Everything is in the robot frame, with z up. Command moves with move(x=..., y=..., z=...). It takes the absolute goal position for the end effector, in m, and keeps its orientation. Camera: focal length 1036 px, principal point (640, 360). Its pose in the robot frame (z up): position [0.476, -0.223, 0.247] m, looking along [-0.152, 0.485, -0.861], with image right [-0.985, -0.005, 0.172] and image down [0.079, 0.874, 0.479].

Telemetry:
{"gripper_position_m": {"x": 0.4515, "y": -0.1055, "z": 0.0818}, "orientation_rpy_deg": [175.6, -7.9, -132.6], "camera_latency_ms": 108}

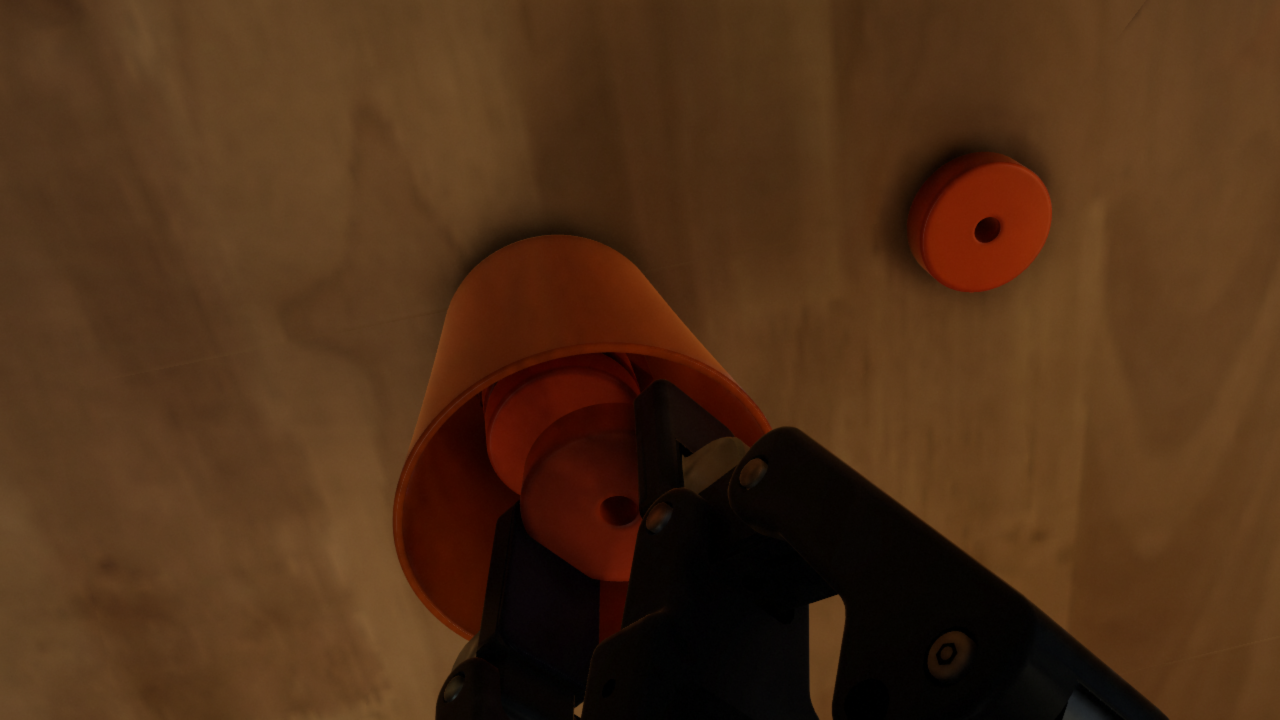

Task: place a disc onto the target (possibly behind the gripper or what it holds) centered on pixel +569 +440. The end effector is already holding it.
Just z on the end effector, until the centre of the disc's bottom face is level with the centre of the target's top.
move(x=0.4515, y=-0.1055, z=0.0522)

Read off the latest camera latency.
108 ms

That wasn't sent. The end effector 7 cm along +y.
move(x=0.4515, y=-0.0355, z=0.0818)
